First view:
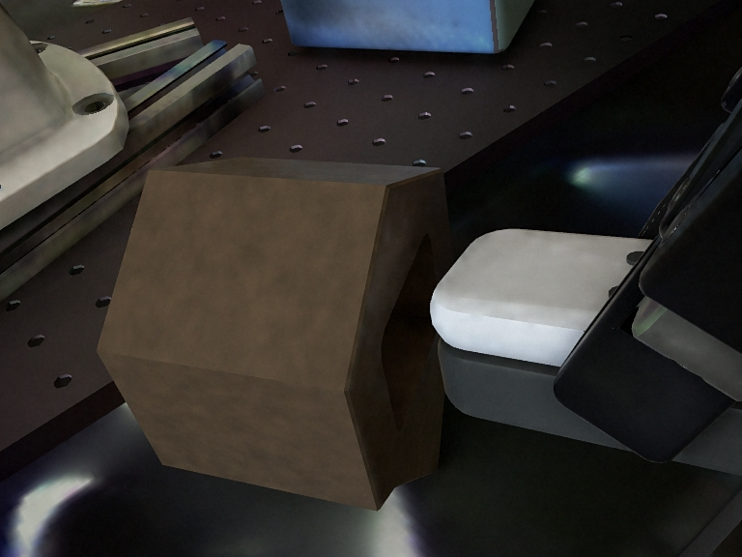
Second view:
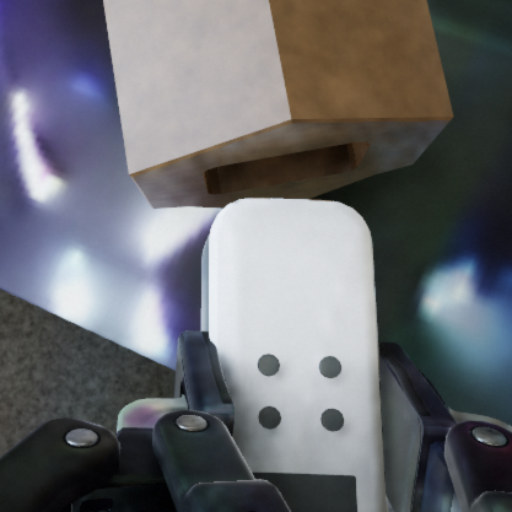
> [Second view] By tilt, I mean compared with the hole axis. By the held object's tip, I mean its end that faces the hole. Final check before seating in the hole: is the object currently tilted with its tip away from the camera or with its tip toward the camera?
It is tilted with its tip 8.0° away from the camera.

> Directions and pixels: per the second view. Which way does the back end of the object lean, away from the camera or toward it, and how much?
Toward the camera, 8.0 degrees.

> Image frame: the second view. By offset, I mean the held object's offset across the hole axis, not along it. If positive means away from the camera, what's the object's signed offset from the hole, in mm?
-10 mm

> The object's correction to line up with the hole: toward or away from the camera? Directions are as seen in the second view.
Away

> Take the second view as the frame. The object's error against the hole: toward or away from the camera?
Toward

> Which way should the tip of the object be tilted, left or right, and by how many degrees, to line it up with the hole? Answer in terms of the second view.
Left, 8.3 degrees

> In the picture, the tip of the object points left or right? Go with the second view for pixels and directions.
right

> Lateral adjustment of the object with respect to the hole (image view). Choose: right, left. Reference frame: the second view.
Right

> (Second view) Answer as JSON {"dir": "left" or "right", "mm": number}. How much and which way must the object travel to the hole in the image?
{"dir": "right", "mm": 2}
